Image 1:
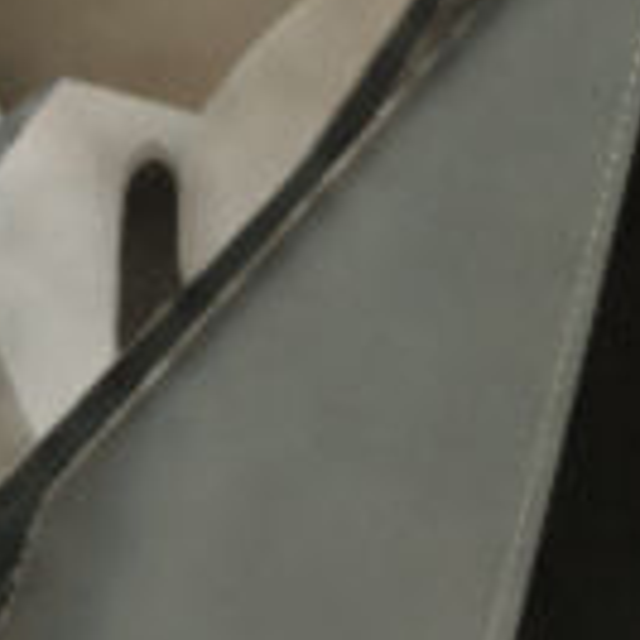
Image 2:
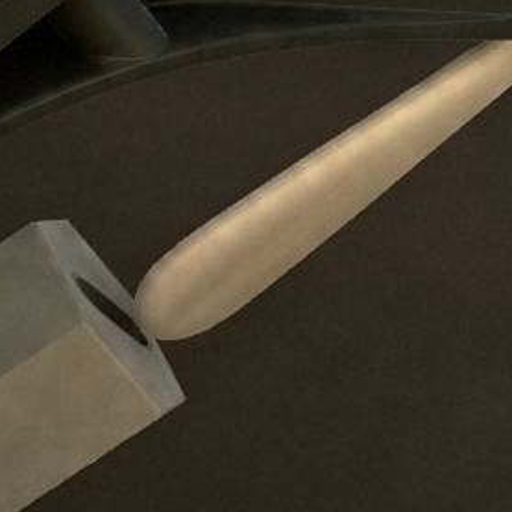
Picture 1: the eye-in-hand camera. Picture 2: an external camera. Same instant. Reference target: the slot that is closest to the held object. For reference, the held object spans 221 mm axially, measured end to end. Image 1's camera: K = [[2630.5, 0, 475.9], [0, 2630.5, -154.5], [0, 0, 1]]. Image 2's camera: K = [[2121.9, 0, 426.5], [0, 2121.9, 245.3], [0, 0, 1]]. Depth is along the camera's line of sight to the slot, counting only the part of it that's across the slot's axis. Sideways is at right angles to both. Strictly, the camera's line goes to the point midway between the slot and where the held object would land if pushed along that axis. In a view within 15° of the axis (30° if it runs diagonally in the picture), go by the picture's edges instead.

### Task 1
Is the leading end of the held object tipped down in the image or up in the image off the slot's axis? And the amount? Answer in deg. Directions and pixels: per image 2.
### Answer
3° down
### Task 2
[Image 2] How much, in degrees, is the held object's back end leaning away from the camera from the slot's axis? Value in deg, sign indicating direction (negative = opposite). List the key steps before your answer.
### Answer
If it were straight, the held object would be seen about 79° from end-on
It's seen about 86° from end-on
Its back end leans 86 - 79 = 7° farther from the camera, so its leading end points closer to the camera
So: 7
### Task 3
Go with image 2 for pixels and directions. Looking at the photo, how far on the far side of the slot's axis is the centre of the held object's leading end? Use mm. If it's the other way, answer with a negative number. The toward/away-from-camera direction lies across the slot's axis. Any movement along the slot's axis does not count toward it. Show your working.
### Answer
Image 2: leading end at (140, 328), slot at (113, 312)
Image 1: leading end at (190, 239), slot at (151, 279)
Let g be the gap along the axis, d the offset away from image 2's camera, and s the offset downward in image 2
s ≈ 4.1 mm
In image 2 it looks 2.0 mm out along the axis: 0.98 g + 0.2 d = 2.0
In image 1 it looks -1.1 mm across the axis (down is positive): -0.99 d + 0.1 s = -1.1
Solving: g = 1.7 mm, d = 1.5 mm
So: 1.5
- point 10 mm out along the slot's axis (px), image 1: (214, 239)
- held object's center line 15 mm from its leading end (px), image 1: (268, 157)
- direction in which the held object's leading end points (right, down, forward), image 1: [-0.49, 0.54, 0.69]
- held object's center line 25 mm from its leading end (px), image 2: (277, 227)
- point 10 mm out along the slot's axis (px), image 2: (169, 274)
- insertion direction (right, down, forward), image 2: [-0.83, 0.55, 0.07]
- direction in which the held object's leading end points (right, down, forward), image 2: [-0.80, 0.59, -0.07]
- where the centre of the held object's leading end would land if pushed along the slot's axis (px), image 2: (130, 334)
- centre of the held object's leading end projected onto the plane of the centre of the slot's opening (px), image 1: (179, 246)
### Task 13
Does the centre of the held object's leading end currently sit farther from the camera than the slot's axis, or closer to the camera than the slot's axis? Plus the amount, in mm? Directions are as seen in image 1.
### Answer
4.3 mm farther
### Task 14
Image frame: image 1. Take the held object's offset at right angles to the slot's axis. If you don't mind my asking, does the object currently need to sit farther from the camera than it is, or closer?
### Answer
closer
